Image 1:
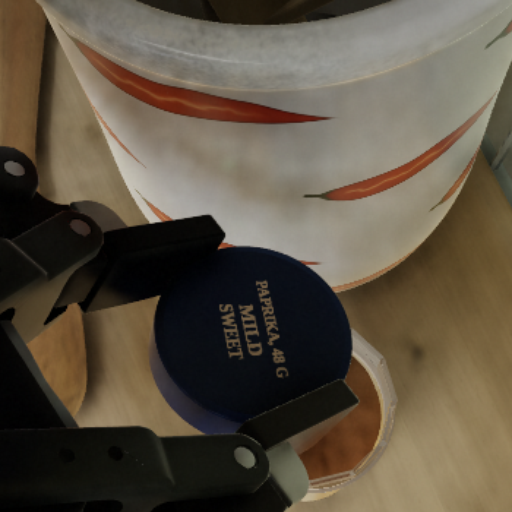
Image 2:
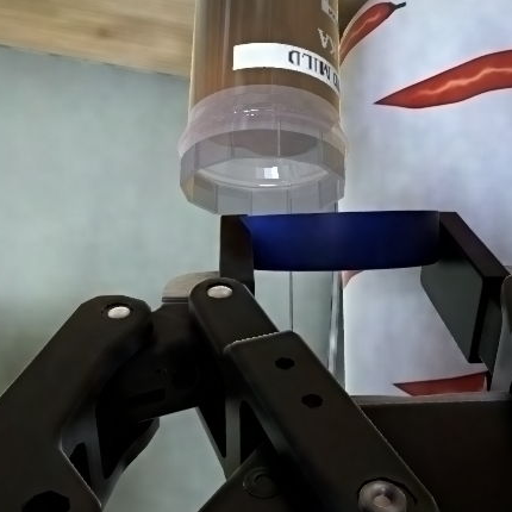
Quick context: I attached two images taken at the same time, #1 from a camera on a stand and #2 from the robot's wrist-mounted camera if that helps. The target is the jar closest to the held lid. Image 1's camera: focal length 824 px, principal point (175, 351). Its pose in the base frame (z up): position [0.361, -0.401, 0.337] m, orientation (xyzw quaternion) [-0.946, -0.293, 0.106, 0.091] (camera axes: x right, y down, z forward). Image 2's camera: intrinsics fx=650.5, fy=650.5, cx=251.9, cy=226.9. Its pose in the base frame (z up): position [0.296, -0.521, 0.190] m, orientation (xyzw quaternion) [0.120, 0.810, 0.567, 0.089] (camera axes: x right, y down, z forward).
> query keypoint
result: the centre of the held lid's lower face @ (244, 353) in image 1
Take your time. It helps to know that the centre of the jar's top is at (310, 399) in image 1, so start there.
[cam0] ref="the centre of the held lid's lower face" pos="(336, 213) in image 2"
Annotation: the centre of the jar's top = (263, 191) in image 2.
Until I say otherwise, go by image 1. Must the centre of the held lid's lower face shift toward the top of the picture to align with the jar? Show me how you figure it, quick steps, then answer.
Leading end at (244, 353), jar at (310, 399)
Gap along the axis ≈ 8.7 mm
Pushed straight on, it lands at (246, 360)
Its miss has a component of 40.7 px toward the top of the picture
Scale that way ≈ 3.7 px/mm
Offset = 40.7 / 3.7 = 11.0 mm
Answer: no
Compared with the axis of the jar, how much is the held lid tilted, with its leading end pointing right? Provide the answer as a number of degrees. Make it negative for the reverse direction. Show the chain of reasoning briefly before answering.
Leading end at (244, 353)
10 mm back along its center line: (251, 334)
If it were straight, that would be at (241, 343)
The difference has a component of 10.1 px right
At about 4.07 px/mm, that's 10.1 / 4.07 = 2.5 mm
Its back end leans asin(2.5 / 10) = 14° that way, so its leading end points left
Answer: -14
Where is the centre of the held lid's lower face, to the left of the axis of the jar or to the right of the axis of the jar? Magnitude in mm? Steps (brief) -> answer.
Leading end at (244, 353), jar at (310, 399)
Gap along the axis ≈ 8.7 mm
Pushed straight on, it lands at (246, 360)
Its miss has a component of 62.3 px left
Scale that way ≈ 3.8 px/mm
Offset = 62.3 / 3.8 = 16.4 mm
Answer: 16.4 mm left
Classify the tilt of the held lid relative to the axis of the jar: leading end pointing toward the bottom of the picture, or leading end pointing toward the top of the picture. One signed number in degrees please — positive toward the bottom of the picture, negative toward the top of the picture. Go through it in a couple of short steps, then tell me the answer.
Leading end at (244, 353)
10 mm back along its center line: (251, 334)
If it were straight, that would be at (241, 343)
The difference has a component of 9.4 px toward the top of the picture
At about 3.93 px/mm, that's 9.4 / 3.93 = 2.4 mm
Its back end leans asin(2.4 / 10) = 14° that way, so its leading end points toward the bottom of the picture
Answer: +14
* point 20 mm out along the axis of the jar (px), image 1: (311, 384)
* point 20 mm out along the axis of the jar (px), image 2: (262, 262)
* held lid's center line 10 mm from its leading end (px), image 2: (337, 253)
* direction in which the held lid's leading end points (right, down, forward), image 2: [-0.03, -1.00, 0.00]
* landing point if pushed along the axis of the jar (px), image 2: (335, 182)
